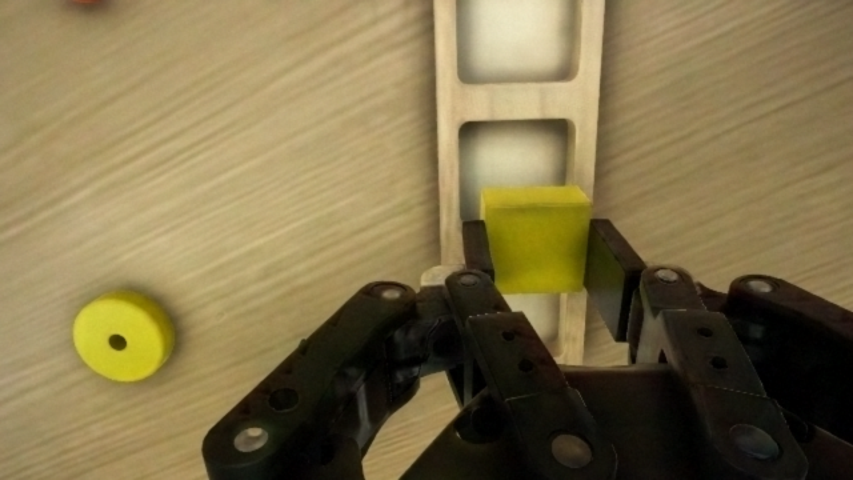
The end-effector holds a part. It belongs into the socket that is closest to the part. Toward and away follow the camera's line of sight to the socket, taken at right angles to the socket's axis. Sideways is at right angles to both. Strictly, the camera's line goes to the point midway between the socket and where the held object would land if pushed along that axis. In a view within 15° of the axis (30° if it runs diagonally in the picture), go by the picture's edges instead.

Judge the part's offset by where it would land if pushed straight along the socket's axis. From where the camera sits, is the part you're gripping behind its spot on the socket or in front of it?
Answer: Behind
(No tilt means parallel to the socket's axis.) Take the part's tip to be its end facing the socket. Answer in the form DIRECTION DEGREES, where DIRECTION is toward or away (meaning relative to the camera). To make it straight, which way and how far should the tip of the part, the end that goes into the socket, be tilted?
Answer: away 6
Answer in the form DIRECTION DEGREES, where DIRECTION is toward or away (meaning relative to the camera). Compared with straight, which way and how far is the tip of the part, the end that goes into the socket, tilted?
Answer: toward 6
